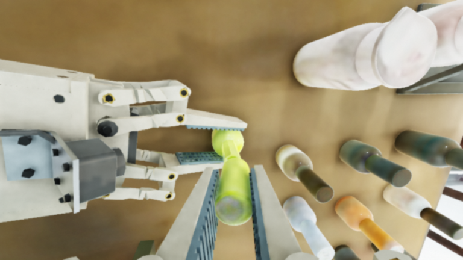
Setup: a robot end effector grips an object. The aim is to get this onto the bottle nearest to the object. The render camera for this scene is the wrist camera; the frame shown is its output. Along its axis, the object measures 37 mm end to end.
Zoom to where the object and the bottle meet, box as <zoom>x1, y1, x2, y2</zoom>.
<zoom>190, 110, 290, 210</zoom>
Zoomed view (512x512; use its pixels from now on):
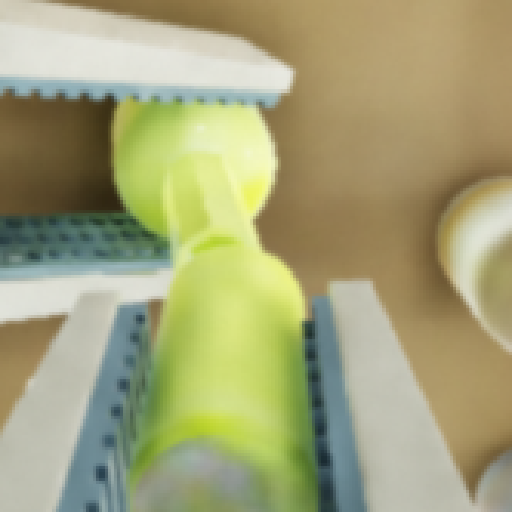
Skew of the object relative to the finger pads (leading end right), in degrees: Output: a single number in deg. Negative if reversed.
0
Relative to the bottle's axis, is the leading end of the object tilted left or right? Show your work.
Leading end at (234, 306)
30 mm back along its center line: (225, 462)
If it were straight, that would be at (275, 461)
The difference has a component of 48.8 px left
At about 11.04 px/mm, that's 48.8 / 11.04 = 4.4 mm
Its back end leans asin(4.4 / 30) = 8° that way, so its leading end points right
Answer: right
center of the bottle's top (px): (219, 267)
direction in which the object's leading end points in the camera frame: [0.05, -0.27, 0.96]
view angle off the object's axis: 28 deg
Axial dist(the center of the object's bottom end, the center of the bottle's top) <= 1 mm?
no
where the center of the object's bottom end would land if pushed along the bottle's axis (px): (218, 245)
